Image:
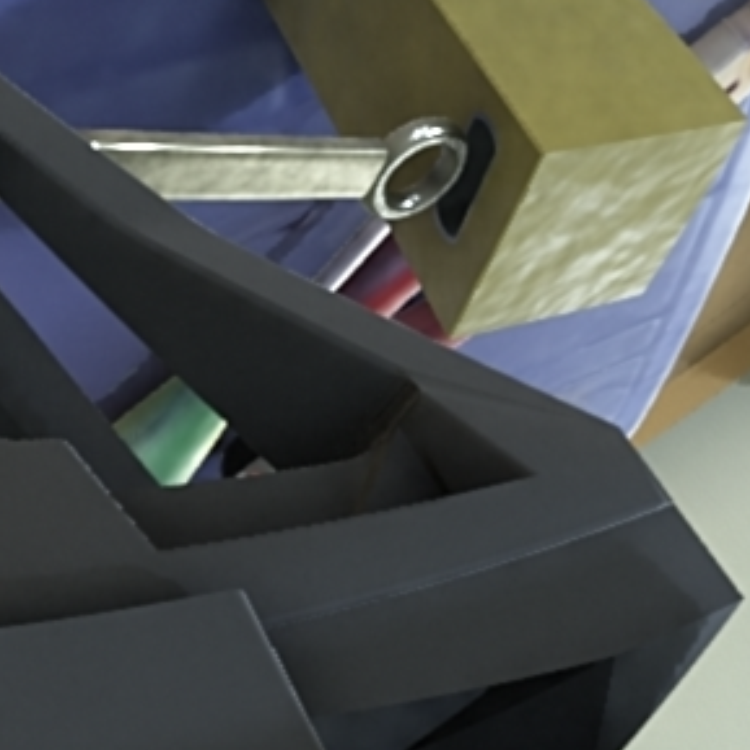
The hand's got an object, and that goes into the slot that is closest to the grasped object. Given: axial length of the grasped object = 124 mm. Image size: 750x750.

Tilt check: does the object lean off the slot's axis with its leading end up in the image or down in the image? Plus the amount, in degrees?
down, 5°
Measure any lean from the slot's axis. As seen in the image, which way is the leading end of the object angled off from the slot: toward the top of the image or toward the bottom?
bottom
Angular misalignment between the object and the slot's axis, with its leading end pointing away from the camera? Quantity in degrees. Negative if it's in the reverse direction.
15
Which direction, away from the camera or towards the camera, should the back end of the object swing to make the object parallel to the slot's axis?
away
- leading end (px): (457, 168)
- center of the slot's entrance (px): (464, 178)
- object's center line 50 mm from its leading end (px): (172, 168)
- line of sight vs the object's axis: 44°
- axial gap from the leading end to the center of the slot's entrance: 1.1 mm
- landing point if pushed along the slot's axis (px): (463, 167)
